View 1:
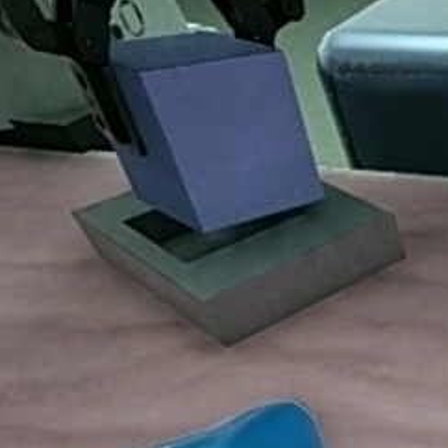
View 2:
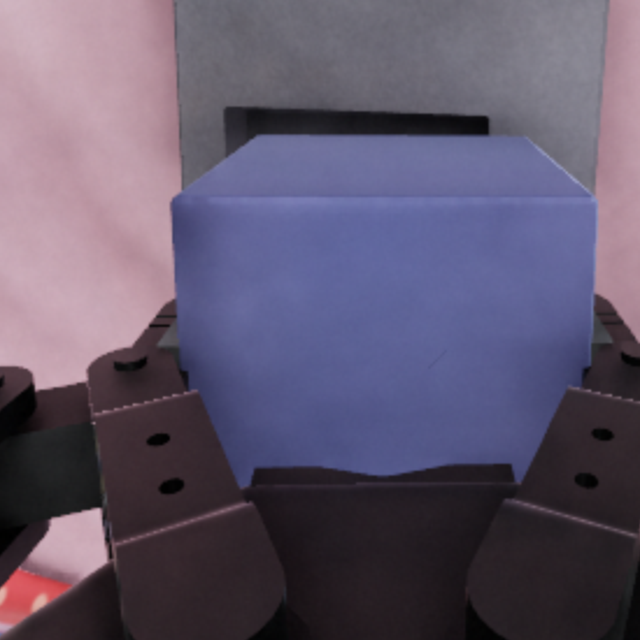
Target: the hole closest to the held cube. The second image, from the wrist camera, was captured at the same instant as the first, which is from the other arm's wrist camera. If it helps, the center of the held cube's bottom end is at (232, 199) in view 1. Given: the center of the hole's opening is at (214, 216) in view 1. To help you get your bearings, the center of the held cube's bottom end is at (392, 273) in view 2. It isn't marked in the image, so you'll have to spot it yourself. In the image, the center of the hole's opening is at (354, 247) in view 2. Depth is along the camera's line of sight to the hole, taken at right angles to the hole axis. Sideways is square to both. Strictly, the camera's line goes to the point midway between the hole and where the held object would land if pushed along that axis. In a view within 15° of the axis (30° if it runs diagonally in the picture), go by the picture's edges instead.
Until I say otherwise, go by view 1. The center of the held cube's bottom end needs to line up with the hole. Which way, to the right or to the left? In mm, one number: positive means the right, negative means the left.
-11.7
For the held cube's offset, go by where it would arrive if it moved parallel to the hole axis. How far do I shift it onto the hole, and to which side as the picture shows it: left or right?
11.7 mm to the left
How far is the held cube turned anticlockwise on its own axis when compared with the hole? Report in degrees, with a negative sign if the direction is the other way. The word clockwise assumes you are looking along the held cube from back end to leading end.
1
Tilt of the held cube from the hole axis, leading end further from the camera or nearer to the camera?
Nearer
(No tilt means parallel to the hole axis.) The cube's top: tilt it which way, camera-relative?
Toward the camera.
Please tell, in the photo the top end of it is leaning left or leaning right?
right
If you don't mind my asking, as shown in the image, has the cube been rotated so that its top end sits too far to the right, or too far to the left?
Its top end sits 6° too far to the right.
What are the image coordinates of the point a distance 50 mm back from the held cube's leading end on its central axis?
(192, 91)
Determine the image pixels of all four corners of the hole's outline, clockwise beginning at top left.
(121, 221), (238, 176), (308, 211), (186, 264)
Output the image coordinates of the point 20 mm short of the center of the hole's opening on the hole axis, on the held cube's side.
(195, 178)
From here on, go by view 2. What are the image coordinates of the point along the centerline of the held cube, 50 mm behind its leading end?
(388, 361)
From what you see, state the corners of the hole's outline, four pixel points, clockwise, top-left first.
(223, 106), (489, 115), (478, 381), (232, 365)
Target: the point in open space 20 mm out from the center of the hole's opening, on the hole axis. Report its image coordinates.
(339, 274)
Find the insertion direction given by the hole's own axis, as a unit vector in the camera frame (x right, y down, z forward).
[0.08, -0.21, 0.98]
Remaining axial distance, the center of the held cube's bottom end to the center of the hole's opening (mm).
6.3 mm
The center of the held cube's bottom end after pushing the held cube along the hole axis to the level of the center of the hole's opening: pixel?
(395, 264)
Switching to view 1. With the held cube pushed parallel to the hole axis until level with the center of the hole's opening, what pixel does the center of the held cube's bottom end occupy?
(237, 211)
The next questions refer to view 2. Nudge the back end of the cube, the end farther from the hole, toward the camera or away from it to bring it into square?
Away from it
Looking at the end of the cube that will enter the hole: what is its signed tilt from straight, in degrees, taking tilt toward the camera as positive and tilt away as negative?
-4°
